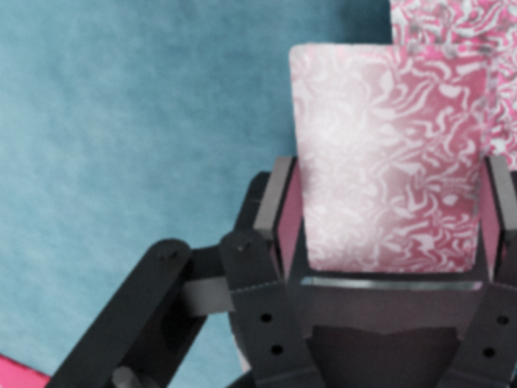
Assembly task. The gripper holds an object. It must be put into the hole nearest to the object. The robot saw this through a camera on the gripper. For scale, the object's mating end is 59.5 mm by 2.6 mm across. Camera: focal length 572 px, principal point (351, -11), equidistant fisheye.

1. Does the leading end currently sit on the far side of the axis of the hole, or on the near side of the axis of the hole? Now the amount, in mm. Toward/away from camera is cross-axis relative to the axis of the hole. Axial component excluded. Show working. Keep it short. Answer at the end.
Leading end at (392, 272), hole at (391, 285)
Gap along the axis ≈ 3.3 mm
Pushed straight in, it lands at (391, 278)
Its miss has a component of 7.1 px to the far side
Scale that way ≈ 2.01 px/mm
Offset = 7.1 / 2.01 = 3.5 mm
So: 3.5 mm to the far side

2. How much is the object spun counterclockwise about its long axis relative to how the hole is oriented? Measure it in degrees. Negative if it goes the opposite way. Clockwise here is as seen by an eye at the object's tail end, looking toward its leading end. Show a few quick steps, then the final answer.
Across its leading end, its midline runs from (314, 269) to (469, 272)
Matched to the hole, that would run from (314, 268) to (469, 272)
So it's rolled about 1° counterclockwise
So: 1

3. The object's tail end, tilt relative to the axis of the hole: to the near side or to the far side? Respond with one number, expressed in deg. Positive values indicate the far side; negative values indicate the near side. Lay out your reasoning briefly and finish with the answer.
If it were straight, the object would be seen about 42° from end-on
It's seen about 44° from end-on
Its tail end leans 44 - 42 = 2° to the far side, so its leading end points to the near side
So: 2

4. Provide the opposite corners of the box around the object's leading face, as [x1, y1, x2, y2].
[313, 266, 468, 275]

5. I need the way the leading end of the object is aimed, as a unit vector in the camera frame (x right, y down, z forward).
[0.02, 0.95, 0.31]
